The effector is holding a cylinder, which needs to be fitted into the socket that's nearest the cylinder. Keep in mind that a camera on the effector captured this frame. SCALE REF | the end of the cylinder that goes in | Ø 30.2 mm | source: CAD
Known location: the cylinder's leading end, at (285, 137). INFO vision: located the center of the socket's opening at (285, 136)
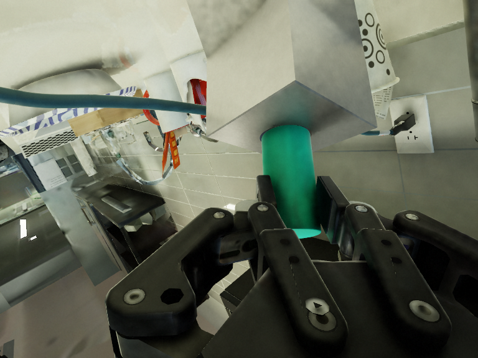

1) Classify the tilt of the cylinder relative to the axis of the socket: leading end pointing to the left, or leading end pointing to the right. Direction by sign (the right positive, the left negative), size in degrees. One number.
-1
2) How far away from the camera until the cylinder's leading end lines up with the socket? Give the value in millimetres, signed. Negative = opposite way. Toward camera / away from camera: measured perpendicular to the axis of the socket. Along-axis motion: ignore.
2
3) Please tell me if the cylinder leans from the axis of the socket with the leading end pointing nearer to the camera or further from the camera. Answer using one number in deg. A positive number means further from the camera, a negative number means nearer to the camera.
5
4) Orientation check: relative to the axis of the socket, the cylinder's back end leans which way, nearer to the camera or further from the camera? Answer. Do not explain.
nearer
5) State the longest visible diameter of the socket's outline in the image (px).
52
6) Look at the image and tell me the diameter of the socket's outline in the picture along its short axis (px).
22
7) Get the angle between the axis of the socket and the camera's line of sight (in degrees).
65
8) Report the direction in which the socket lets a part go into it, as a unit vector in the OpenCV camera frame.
[-0.02, -0.96, 0.29]
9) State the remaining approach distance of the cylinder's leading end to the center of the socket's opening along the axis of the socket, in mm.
1 mm
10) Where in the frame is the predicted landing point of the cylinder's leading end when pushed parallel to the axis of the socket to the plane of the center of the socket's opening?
(285, 135)
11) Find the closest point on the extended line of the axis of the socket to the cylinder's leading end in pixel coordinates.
(285, 138)
